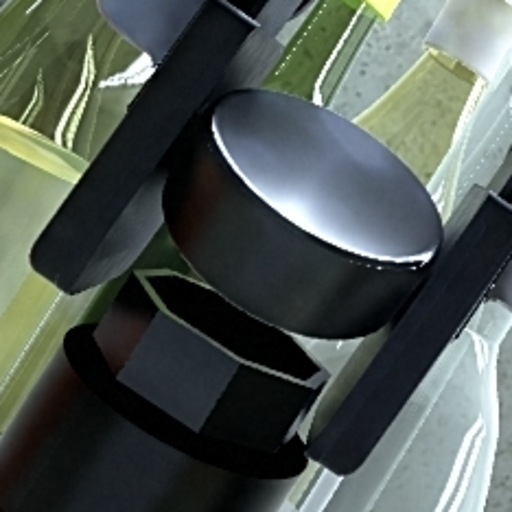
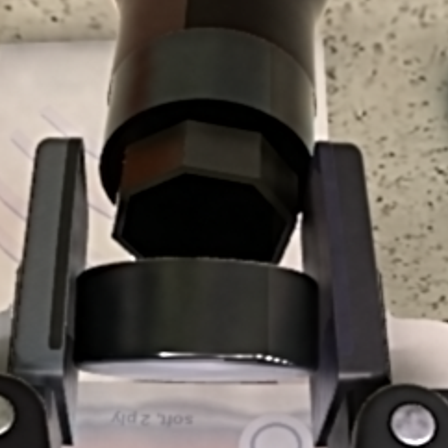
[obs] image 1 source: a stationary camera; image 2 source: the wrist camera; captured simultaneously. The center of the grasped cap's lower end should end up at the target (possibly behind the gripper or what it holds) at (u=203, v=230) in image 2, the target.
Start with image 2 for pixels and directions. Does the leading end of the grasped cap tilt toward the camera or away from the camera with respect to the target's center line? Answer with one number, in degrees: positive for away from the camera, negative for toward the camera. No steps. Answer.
-26.0

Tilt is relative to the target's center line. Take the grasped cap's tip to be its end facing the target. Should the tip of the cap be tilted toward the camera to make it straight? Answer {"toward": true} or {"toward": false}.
{"toward": false}
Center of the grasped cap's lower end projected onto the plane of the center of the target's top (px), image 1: (237, 319)
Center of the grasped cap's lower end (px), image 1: (285, 244)

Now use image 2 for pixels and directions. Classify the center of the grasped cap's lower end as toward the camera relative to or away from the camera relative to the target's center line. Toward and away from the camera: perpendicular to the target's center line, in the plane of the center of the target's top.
Toward

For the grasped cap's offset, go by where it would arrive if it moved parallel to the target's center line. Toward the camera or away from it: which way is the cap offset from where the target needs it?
Toward
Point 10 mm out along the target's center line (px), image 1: (280, 254)
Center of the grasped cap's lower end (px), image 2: (196, 280)
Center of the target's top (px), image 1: (236, 325)

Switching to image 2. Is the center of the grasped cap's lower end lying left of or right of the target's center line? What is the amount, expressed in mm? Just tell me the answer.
0.4 mm left
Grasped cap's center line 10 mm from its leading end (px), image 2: (195, 355)
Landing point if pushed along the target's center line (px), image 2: (201, 217)
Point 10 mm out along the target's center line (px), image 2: (199, 286)

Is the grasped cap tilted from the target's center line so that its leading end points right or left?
Left
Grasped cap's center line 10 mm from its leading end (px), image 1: (324, 185)
